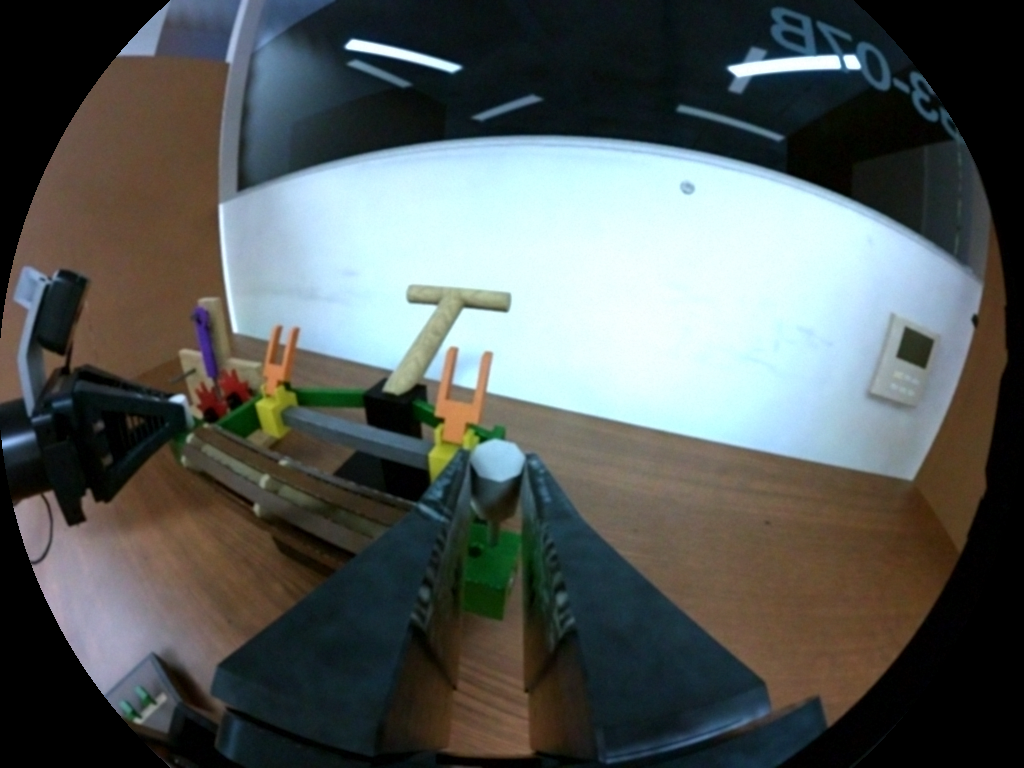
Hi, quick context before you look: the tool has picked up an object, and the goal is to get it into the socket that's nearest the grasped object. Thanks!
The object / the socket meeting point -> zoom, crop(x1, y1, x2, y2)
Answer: crop(450, 460, 570, 580)
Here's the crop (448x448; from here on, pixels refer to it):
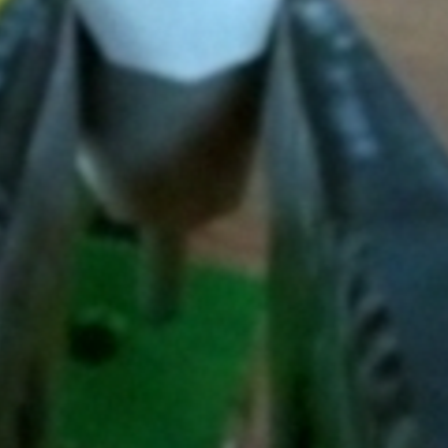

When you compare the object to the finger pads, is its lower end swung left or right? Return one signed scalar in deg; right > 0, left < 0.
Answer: -1

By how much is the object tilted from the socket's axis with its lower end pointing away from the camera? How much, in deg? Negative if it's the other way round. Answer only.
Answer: +12
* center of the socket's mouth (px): (93, 337)
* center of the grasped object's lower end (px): (160, 323)
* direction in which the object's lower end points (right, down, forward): [-0.06, 0.79, 0.62]
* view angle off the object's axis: 26 degrees
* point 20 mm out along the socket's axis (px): (92, 211)
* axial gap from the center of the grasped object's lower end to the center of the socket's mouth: 2.6 mm
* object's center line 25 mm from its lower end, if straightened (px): (167, 156)
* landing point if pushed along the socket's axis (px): (160, 337)
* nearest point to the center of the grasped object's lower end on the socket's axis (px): (93, 322)
